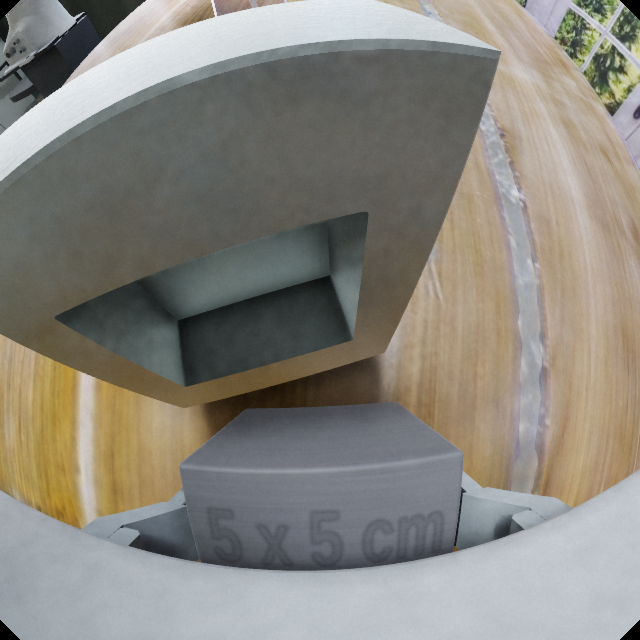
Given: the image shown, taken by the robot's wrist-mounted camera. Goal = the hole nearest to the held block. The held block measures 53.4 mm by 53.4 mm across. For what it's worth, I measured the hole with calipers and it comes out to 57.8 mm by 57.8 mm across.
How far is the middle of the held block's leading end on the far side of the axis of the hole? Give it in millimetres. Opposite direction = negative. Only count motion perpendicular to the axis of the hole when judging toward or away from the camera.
15.0
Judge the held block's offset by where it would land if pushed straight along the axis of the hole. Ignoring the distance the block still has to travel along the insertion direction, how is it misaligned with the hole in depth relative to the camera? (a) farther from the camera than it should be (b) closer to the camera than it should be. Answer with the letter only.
a
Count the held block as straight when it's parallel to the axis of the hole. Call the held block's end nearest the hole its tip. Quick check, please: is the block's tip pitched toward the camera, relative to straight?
Yes
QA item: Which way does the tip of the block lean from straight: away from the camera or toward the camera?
The tip leans 21° toward the camera.
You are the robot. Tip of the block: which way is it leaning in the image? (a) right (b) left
a
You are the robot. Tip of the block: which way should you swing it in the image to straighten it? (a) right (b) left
b
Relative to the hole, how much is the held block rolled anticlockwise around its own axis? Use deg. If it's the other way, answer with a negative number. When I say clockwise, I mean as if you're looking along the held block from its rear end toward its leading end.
1
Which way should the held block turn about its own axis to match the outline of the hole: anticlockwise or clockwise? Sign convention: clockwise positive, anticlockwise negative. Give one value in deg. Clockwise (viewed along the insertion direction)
1
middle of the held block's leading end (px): (320, 427)
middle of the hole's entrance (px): (238, 332)
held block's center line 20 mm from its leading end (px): (324, 494)
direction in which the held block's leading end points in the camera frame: [-0.05, -1.00, 0.08]
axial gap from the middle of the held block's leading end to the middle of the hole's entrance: 24.2 mm
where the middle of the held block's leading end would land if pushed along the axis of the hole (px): (296, 342)
